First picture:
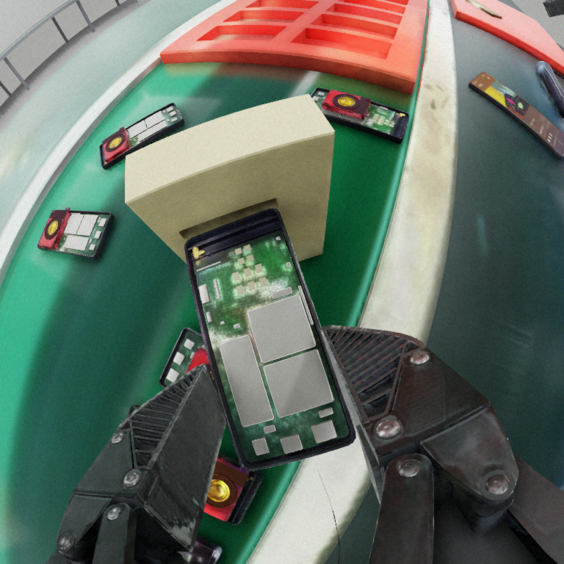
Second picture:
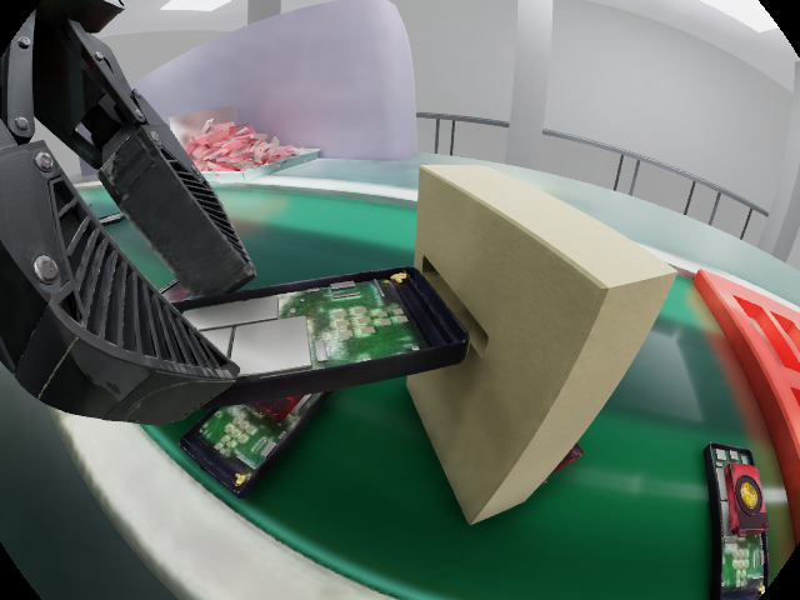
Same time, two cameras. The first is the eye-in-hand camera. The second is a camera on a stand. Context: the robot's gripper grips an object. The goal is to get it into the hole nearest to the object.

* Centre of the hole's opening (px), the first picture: (228, 218)
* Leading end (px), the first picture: (231, 226)
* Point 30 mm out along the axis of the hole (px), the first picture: (243, 272)
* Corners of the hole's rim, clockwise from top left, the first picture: (178, 231), (277, 197), (278, 207), (185, 240)
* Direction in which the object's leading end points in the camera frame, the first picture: [-0.30, -0.90, 0.31]
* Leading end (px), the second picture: (439, 306)
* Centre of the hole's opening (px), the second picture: (449, 299)
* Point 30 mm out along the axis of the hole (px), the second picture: (362, 313)
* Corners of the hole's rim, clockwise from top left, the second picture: (423, 254), (489, 336), (482, 360), (421, 274)
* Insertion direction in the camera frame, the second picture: [0.95, -0.15, 0.26]
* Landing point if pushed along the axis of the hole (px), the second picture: (448, 304)
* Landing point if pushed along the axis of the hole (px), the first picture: (229, 221)
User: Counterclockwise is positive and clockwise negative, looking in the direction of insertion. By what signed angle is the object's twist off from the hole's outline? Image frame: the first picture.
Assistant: +3.2°
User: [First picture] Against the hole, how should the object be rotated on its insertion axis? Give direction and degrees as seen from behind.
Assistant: Clockwise 3.2°
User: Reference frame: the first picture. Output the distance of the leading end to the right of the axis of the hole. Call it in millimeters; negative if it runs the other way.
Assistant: 0.0
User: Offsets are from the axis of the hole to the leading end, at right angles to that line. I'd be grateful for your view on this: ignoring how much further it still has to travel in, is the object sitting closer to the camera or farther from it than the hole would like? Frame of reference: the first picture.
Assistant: farther
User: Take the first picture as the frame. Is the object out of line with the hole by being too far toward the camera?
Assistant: No
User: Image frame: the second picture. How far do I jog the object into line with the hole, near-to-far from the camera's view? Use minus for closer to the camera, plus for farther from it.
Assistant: -1.6 mm
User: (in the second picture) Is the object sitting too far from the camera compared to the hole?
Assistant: Yes
